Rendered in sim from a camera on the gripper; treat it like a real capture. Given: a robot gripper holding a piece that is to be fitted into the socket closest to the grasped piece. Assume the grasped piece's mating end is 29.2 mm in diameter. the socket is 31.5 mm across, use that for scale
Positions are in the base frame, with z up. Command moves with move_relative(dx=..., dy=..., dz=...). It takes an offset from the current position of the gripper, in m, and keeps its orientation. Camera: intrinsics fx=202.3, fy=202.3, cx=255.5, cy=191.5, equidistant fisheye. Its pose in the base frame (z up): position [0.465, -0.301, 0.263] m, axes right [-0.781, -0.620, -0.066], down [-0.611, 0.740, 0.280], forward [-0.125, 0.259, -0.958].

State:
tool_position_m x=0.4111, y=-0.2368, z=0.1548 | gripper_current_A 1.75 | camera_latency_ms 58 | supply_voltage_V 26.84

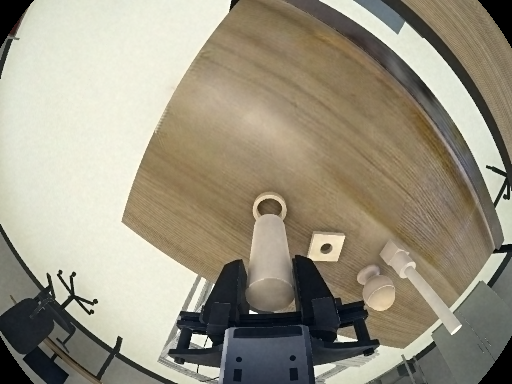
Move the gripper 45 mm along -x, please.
move_relative(dx=-0.0450, dy=0.0000, dz=0.0000)
